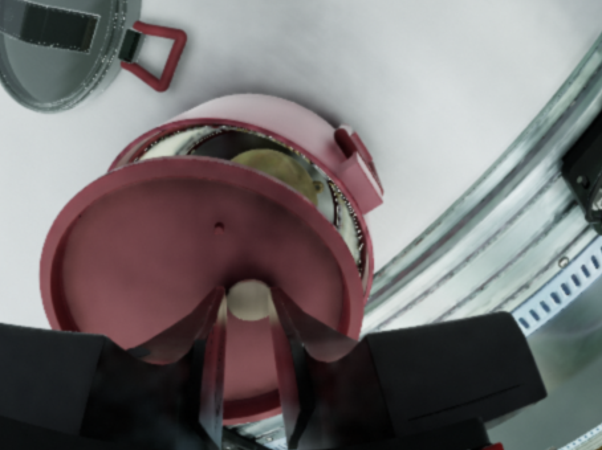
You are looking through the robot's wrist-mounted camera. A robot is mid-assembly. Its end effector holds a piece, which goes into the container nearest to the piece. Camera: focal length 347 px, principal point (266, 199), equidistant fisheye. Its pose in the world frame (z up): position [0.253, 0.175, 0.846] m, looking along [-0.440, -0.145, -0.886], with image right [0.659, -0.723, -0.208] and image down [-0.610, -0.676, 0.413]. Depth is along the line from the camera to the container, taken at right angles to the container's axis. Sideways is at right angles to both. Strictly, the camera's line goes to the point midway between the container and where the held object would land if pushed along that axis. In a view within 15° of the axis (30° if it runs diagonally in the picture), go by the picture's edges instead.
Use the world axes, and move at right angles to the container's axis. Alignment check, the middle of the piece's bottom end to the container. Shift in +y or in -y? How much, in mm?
+y, 3.5 mm

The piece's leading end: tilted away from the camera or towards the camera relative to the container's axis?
Away

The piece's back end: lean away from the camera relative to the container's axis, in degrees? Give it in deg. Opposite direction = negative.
-12.0

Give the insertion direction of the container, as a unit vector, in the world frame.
[0.00, 0.00, -1.00]

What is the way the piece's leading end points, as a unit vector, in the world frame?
[-0.24, 0.11, -0.96]

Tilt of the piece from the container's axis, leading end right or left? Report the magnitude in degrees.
Left, 9.8°

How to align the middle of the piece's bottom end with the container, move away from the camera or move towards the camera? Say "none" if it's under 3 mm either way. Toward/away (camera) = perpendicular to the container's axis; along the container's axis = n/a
Towards

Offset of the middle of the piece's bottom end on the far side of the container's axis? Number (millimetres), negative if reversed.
12.3

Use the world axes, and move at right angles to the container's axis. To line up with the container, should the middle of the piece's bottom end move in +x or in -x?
+x
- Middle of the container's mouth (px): (219, 268)
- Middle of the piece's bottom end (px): (197, 309)
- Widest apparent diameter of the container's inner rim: 283 px
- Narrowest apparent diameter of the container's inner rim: 222 px
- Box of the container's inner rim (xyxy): [99, 124, 368, 362]
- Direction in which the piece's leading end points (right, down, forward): [-0.04, -0.32, 0.95]
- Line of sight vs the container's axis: 41.3°
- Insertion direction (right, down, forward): [0.21, -0.41, 0.89]
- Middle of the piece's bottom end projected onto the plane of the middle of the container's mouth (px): (210, 284)
